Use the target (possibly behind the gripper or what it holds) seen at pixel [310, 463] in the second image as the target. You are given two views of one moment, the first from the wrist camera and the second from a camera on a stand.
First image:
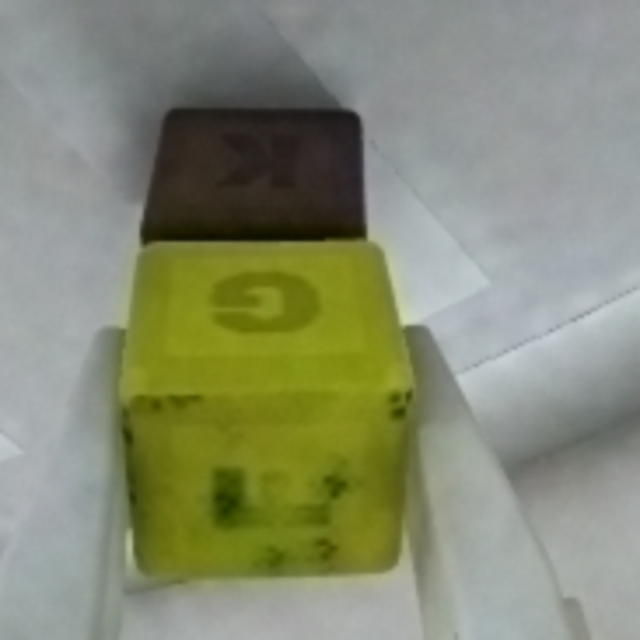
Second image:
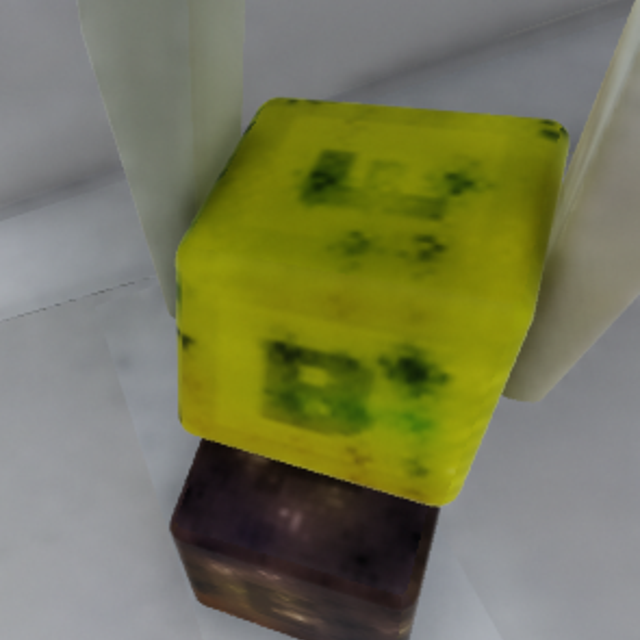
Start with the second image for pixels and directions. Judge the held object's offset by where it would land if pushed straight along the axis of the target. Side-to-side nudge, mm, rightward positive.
-4 mm

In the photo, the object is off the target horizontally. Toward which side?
The right side

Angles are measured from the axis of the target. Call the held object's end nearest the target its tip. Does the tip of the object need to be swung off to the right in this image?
Yes.

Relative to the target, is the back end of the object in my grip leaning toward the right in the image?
Yes

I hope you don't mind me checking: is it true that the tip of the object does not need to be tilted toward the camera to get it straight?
Yes

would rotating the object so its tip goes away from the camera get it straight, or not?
yes

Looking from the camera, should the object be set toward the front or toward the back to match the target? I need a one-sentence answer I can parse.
It should be set toward the front.

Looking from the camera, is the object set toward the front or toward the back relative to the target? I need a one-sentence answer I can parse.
It is set toward the back.
